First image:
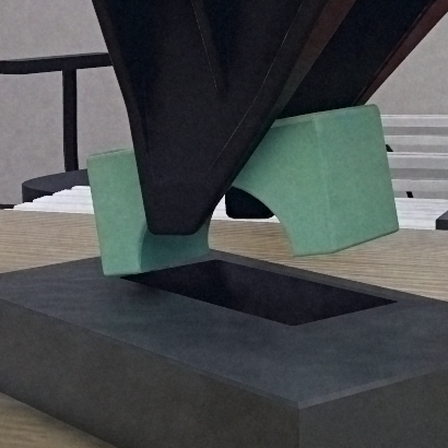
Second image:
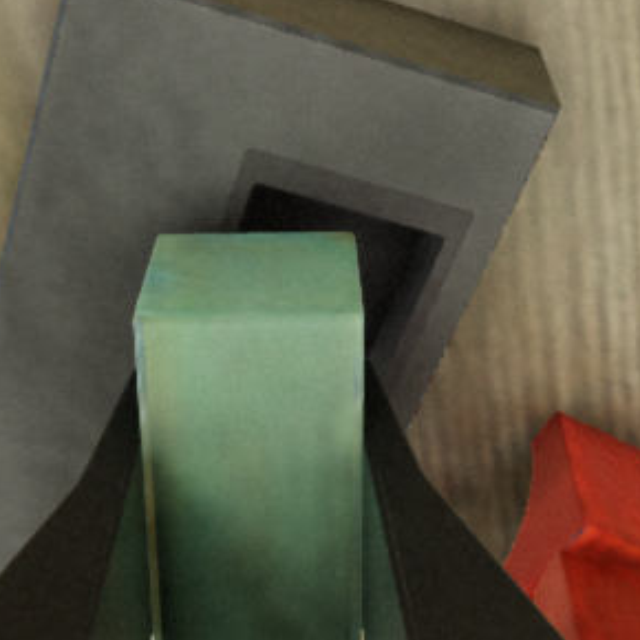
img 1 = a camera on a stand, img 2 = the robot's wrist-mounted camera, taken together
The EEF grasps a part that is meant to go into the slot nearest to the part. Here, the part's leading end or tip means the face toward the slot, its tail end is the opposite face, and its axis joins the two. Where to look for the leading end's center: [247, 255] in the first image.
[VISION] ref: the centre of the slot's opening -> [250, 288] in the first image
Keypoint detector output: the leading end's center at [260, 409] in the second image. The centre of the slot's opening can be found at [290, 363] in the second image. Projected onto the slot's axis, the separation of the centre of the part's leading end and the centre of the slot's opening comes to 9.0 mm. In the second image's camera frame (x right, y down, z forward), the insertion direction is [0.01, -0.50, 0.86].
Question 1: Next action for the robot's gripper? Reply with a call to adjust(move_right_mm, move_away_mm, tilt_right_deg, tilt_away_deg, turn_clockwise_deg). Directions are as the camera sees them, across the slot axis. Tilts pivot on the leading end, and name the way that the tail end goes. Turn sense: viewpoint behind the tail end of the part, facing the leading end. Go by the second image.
adjust(4.3, -2.5, 0, 11, 18)
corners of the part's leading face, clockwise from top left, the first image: [102, 277], [175, 256], [401, 231], [338, 253]
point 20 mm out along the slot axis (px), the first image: [249, 202]
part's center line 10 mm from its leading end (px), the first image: [240, 211]
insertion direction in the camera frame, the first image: [0.04, 0.98, 0.19]
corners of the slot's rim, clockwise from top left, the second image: [253, 182], [446, 237], [321, 516], [153, 475]
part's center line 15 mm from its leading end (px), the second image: [257, 460]
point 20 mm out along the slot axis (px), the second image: [286, 446]
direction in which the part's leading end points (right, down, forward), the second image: [-0.01, -0.33, 0.94]
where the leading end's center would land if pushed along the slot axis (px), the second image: [263, 374]
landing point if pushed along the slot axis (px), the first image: [248, 293]
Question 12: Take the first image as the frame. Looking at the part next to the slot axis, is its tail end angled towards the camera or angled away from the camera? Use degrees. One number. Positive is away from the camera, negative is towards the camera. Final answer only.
7
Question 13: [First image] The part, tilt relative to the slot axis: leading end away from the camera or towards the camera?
towards
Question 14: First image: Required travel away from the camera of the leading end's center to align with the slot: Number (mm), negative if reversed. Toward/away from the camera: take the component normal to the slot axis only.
5.0
